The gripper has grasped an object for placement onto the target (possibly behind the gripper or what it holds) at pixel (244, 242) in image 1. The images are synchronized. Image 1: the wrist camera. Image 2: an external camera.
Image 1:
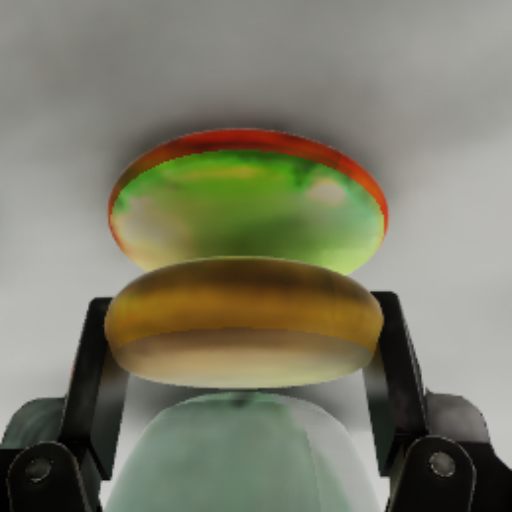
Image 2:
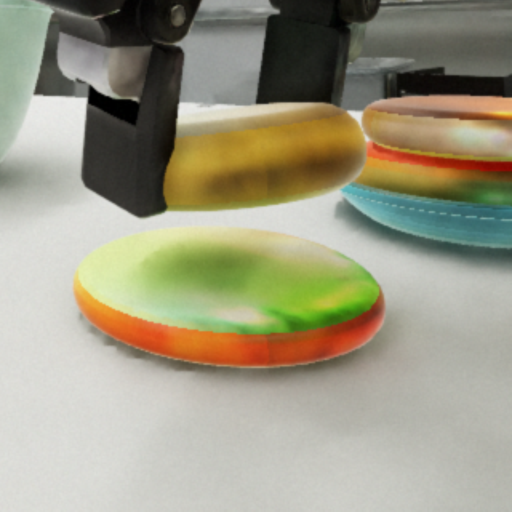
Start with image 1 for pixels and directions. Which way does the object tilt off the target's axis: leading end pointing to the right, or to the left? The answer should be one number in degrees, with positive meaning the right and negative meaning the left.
-1
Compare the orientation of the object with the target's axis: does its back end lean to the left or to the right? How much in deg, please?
Right, 1°
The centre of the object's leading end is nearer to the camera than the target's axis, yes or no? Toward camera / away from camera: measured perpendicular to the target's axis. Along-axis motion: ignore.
Yes
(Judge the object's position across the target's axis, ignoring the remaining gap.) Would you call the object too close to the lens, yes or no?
Yes
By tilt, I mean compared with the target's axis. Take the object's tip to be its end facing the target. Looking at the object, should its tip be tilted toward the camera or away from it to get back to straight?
away
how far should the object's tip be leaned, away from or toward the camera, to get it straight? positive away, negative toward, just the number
+8°
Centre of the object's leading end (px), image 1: (246, 294)
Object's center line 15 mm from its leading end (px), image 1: (246, 354)
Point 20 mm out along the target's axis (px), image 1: (241, 309)
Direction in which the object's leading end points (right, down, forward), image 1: [0.01, -0.93, 0.36]
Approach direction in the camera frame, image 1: [0.03, -0.87, 0.50]
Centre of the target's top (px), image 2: (220, 263)
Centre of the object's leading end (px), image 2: (231, 193)
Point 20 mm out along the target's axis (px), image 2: (217, 182)
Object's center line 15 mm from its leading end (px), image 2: (220, 131)
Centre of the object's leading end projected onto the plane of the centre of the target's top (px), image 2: (234, 270)
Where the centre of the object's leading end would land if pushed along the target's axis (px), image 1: (249, 232)
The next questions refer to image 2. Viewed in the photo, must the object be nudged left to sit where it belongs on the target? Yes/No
Yes
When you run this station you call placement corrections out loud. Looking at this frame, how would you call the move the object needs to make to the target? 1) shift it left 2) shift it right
1
